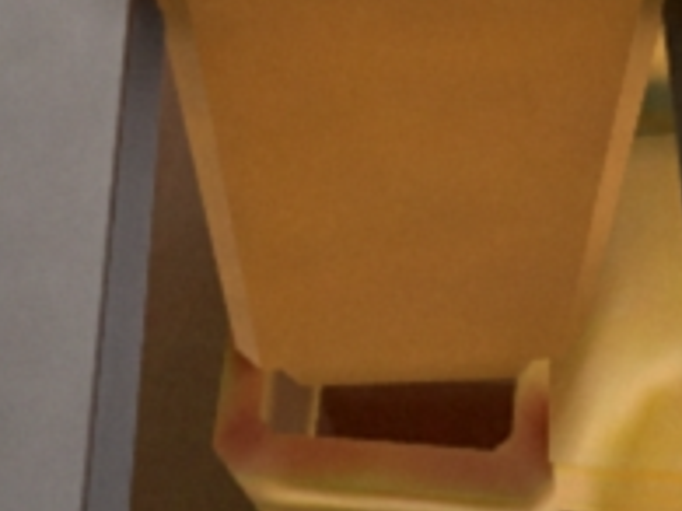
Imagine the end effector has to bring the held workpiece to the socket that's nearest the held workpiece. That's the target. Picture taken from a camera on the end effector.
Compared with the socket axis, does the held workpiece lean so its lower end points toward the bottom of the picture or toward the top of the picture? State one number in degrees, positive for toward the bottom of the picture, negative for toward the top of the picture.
0
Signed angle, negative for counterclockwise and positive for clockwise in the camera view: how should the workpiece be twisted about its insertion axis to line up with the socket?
8°
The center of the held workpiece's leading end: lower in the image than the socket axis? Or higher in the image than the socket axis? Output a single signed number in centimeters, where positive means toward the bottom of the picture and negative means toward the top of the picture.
-0.43
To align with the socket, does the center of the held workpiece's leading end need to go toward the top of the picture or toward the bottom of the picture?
Down
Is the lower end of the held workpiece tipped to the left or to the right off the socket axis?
Left
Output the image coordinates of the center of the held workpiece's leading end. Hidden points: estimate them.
(406, 305)
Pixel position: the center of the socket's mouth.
(391, 361)
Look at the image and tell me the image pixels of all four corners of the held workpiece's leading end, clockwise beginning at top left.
(282, 235), (525, 226), (534, 377), (284, 386)
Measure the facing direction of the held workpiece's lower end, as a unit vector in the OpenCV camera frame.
[-0.02, 0.48, 0.88]
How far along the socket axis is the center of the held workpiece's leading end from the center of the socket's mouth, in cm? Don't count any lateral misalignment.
Can't tell exactly when looking along the axis: roughly 0.00 to 1.60 cm. A side view would help.
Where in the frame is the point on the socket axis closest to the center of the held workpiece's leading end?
(386, 346)
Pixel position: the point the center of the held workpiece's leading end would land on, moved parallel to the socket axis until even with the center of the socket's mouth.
(411, 321)
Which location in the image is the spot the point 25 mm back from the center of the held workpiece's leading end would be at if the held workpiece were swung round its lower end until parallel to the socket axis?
(386, 237)
